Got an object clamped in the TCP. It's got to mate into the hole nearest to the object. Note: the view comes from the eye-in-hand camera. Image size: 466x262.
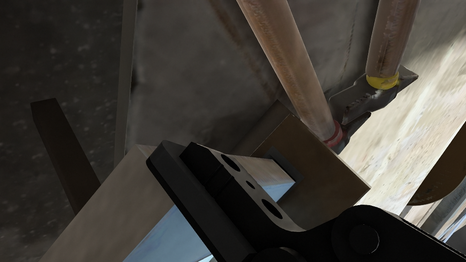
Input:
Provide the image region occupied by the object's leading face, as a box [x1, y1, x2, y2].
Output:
[217, 159, 295, 241]
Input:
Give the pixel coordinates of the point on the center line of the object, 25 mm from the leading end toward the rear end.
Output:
[242, 203]
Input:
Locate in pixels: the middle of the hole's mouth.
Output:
[252, 198]
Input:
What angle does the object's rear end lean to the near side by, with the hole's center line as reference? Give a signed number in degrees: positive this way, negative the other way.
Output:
-0.1
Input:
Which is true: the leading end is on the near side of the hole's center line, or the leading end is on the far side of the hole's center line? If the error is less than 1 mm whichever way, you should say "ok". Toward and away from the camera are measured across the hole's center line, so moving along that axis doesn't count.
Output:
Near side
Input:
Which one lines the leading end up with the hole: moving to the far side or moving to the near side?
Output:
Far side
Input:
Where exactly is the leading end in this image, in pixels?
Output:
[255, 200]
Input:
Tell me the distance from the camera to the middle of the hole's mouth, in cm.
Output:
25.4 cm
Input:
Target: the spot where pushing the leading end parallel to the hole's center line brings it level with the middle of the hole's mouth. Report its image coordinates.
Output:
[259, 199]
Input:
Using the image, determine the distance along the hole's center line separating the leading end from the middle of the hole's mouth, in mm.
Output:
8.0 mm
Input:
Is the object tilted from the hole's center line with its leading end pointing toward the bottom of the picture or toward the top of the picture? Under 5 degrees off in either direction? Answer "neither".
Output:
neither
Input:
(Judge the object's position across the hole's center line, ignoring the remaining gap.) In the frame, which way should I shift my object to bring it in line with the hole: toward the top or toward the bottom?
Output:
top
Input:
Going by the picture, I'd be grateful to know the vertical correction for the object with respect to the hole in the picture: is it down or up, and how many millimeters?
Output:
Up, 1.9 mm
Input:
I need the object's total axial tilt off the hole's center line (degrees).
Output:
0.5 degrees
